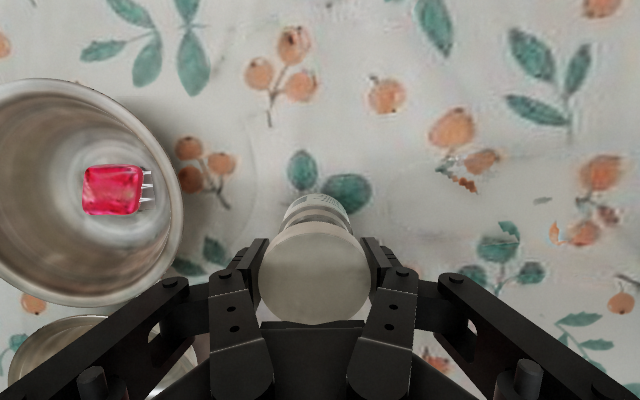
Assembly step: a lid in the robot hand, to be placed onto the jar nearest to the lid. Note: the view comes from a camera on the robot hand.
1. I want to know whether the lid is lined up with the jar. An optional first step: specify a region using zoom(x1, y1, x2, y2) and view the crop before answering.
zoom(230, 150, 410, 330)
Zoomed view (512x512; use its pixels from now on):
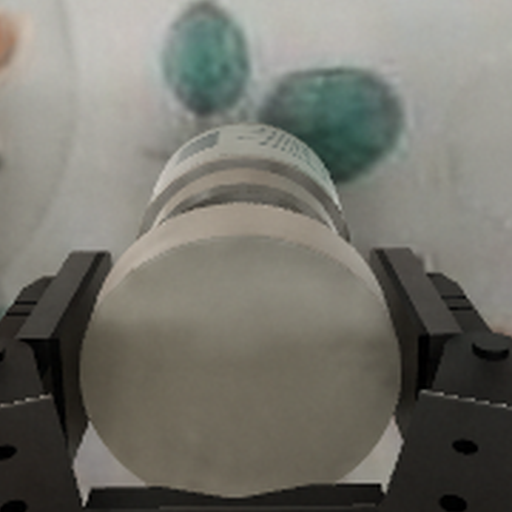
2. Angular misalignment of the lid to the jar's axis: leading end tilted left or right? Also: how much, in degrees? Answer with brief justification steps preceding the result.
Leading end at (241, 339)
10 mm back along its center line: (240, 373)
If it were straight, that would be at (240, 369)
The difference has a component of 0.3 px right
At about 6.26 px/mm, that's 0.3 / 6.26 = 0.0 mm
Its back end leans asin(0.0 / 10) = 0° that way
=> 0 degrees
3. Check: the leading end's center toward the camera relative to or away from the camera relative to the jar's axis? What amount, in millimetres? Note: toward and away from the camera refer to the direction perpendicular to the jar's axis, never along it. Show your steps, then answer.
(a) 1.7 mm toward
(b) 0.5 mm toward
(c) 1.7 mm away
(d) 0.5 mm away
Leading end at (241, 339), jar at (243, 282)
Gap along the axis ≈ 28.4 mm
Pushed straight on, it lands at (243, 275)
Its miss has a component of 7.7 px toward the camera
Scale that way ≈ 4.53 px/mm
Offset = 7.7 / 4.53 = 1.7 mm
=> a
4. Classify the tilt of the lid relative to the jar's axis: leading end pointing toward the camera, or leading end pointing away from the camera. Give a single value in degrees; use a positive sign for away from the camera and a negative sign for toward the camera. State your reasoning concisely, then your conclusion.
Leading end at (241, 339)
10 mm back along its center line: (240, 373)
If it were straight, that would be at (240, 369)
The difference has a component of 4.6 px away from the camera
At about 5.67 px/mm, that's 4.6 / 5.67 = 0.8 mm
Its back end leans asin(0.8 / 10) = 5° that way, so its leading end points toward the camera
=> -5
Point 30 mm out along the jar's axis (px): (240, 353)
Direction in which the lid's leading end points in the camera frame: [-0.01, -0.31, 0.95]
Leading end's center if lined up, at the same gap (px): (240, 349)
